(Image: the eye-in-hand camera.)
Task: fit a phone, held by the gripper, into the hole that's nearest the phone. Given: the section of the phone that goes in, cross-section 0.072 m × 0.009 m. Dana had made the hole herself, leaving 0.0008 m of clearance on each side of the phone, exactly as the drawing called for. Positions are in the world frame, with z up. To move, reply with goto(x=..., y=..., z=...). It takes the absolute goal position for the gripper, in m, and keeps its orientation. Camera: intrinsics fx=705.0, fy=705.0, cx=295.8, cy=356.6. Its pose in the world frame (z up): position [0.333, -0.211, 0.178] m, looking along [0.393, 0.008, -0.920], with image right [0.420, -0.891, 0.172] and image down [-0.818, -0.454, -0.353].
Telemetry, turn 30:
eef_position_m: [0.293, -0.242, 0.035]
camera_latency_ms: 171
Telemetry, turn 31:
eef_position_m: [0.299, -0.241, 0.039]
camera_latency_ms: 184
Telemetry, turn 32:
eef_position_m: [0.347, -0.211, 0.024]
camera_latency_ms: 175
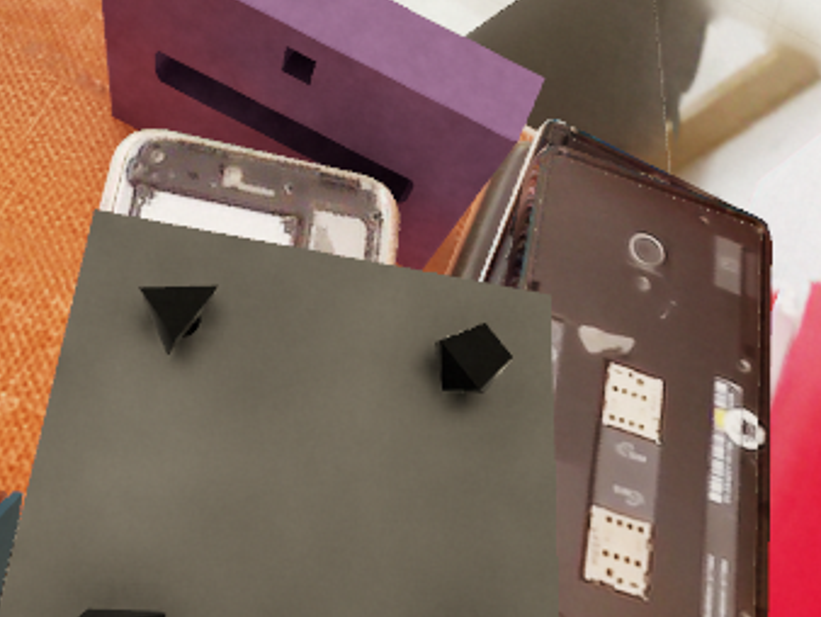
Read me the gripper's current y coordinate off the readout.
-0.211 m
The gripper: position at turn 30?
[0.293, -0.242, 0.035]
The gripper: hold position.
goto(x=0.347, y=-0.211, z=0.024)
